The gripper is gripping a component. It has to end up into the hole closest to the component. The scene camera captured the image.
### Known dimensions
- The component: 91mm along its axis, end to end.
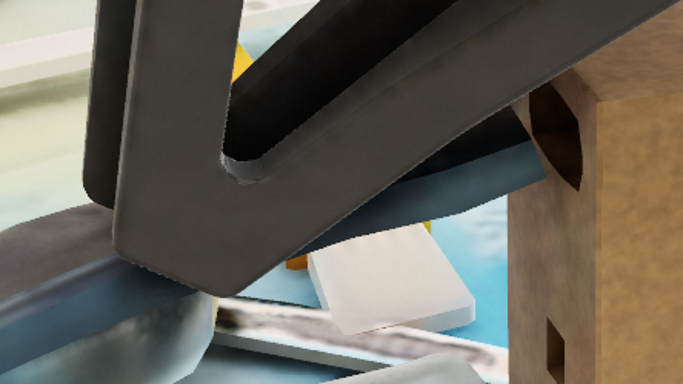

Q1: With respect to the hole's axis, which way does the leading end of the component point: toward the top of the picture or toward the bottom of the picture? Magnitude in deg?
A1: 16° up
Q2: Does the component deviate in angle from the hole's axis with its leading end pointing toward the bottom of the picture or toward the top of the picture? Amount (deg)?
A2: 16° up
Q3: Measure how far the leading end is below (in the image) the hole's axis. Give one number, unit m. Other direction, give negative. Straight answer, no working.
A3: 0.0002
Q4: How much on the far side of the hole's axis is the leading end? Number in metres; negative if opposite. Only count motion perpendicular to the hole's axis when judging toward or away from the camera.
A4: -0.0004
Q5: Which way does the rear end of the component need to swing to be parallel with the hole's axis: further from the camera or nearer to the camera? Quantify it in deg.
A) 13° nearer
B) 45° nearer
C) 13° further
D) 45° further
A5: A
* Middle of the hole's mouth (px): [555, 128]
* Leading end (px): [526, 134]
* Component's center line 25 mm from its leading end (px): [319, 221]
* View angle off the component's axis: 88°
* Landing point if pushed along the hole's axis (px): [556, 130]
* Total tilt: 21°
